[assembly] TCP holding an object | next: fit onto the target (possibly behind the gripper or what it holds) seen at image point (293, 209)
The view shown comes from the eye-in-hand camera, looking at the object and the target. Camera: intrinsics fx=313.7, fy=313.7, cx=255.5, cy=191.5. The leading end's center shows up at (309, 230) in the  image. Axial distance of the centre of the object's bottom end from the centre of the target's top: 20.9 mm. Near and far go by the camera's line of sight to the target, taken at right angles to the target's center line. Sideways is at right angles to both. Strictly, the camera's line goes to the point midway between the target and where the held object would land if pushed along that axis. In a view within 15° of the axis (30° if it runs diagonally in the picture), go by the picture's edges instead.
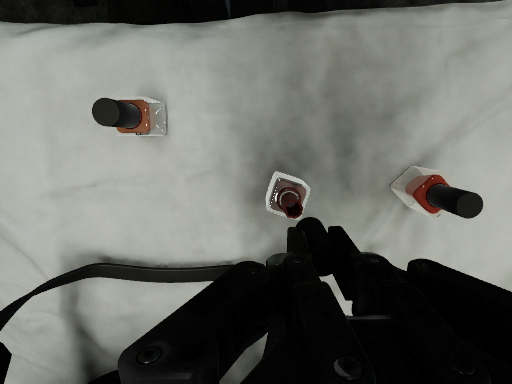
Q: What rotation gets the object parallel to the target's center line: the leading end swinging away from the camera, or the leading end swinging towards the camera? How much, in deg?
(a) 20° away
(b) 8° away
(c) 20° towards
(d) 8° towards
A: b

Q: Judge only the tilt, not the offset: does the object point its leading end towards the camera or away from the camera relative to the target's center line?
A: towards

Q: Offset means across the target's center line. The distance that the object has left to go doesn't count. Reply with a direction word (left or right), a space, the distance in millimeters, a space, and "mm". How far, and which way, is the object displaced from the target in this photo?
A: right 3 mm

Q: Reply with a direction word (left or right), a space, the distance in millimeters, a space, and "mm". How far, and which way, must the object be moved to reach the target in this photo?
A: left 3 mm

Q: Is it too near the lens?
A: No

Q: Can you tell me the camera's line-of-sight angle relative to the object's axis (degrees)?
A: 27

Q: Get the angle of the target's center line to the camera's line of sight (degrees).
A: 14

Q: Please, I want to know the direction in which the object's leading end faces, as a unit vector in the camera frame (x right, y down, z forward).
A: [-0.03, -0.31, 0.95]

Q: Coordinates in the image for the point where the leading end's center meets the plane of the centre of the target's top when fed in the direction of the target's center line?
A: (304, 220)

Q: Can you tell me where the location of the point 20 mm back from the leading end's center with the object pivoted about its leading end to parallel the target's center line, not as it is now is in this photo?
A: (315, 241)

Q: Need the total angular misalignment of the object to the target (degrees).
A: 9
